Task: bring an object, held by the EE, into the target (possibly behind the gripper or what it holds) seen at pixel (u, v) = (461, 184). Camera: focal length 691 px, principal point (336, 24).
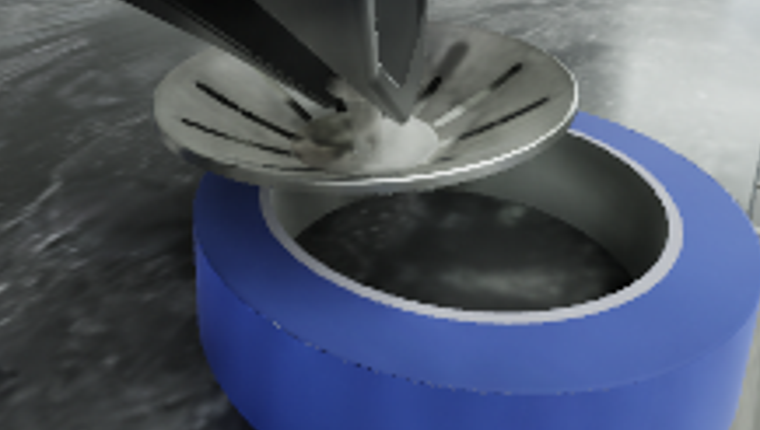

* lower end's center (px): (364, 149)
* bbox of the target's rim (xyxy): [272, 109, 668, 312]
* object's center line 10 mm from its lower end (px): (362, 105)
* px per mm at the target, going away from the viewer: 2.5
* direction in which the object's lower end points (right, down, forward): [0.05, 0.95, 0.30]
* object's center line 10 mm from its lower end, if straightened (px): (365, 104)
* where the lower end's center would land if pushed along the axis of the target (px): (364, 170)
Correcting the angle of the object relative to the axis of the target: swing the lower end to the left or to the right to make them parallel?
left
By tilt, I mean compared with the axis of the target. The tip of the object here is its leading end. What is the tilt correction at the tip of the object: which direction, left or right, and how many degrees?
Left, 3°
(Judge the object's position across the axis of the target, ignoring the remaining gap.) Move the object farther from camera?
No
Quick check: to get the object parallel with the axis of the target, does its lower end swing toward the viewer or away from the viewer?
toward
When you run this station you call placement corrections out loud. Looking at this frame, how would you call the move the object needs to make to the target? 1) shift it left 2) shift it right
2
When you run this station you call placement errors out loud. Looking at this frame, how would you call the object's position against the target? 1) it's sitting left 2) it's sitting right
1
